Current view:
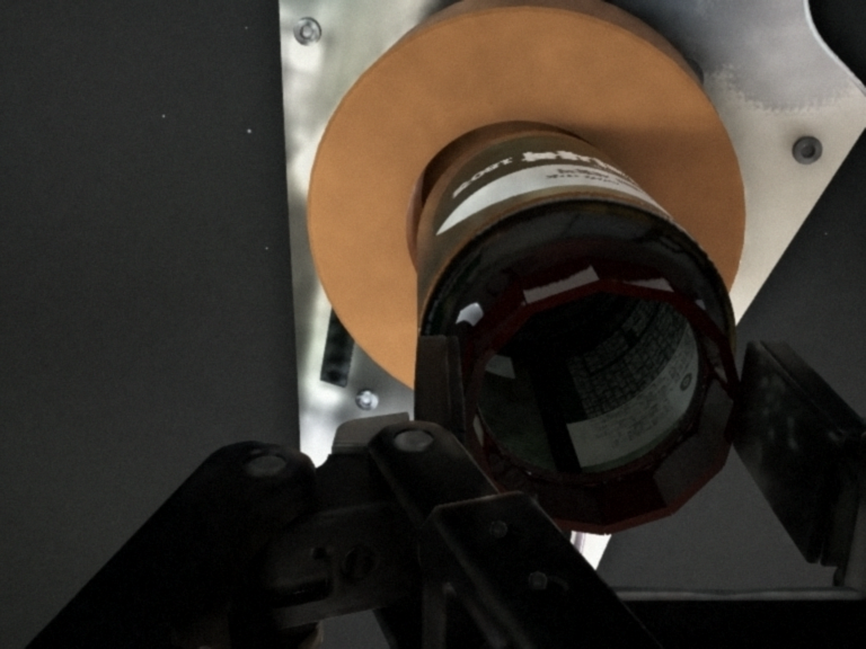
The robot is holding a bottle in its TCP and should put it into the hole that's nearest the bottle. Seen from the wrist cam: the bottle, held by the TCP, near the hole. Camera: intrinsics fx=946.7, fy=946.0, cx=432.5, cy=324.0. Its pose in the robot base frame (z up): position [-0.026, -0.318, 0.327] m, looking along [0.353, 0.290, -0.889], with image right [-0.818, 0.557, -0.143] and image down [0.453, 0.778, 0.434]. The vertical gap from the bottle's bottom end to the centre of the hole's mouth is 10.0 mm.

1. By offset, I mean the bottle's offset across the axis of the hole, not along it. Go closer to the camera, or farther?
Farther.
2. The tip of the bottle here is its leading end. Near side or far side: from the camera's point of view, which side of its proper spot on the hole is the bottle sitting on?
Near side
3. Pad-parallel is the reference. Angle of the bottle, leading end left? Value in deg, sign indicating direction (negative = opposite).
0.8
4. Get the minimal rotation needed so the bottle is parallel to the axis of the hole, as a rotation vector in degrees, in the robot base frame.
[0, 11, 0]
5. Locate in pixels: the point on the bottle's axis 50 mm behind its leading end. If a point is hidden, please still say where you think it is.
[552, 297]
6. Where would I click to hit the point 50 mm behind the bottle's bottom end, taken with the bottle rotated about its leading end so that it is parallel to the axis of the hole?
[517, 315]
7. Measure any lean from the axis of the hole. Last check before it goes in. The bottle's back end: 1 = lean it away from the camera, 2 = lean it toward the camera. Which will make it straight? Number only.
1
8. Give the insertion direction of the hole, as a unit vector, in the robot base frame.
[0.00, 0.00, -1.00]
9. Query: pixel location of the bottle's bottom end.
[528, 240]
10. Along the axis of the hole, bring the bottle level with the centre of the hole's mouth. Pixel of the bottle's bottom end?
[530, 228]
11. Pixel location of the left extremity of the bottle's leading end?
[423, 228]
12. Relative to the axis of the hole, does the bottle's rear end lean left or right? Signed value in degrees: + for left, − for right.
-8.6
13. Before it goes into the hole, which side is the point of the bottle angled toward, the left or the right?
It's angled toward the left.
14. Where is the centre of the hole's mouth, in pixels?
[518, 234]
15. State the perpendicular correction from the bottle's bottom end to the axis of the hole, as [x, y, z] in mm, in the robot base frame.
[3.9, -0.2, 0.0]
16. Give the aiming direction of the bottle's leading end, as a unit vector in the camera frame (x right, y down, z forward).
[-0.02, -0.35, 0.94]
